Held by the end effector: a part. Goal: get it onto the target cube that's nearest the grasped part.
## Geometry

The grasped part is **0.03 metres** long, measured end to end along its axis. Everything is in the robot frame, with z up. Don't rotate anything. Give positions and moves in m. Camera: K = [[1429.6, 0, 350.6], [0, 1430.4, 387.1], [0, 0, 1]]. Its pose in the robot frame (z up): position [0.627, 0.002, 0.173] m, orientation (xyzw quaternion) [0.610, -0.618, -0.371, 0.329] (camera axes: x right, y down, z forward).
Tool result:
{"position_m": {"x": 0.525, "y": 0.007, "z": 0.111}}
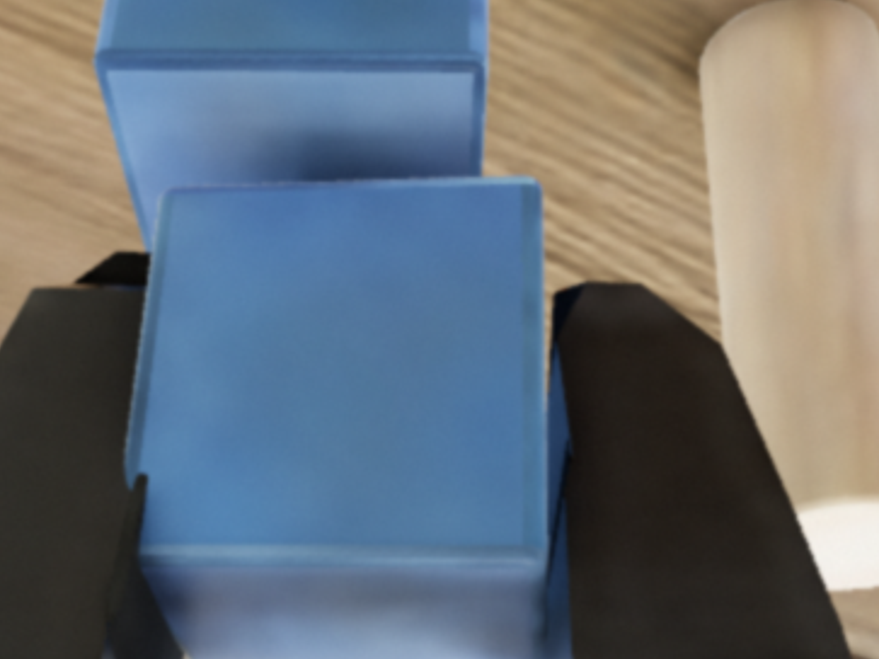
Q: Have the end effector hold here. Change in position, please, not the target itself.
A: {"x": 0.000, "y": 0.000, "z": 0.000}
